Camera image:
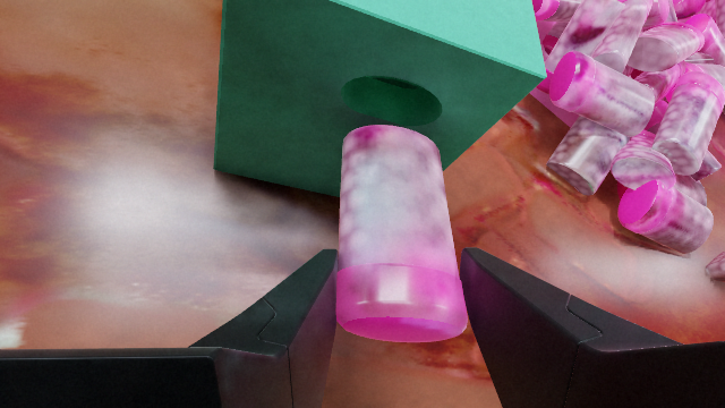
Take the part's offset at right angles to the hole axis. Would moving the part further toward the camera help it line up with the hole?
Yes
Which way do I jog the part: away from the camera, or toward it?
toward
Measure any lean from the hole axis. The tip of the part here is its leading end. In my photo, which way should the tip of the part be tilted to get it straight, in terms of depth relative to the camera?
Toward the camera
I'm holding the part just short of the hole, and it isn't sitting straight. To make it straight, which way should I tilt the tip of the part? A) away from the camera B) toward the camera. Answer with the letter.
B
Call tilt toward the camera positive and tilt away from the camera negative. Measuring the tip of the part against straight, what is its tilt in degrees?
-7°
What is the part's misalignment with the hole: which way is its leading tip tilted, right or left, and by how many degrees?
Left, 4 degrees
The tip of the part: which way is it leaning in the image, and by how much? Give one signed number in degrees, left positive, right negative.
4°
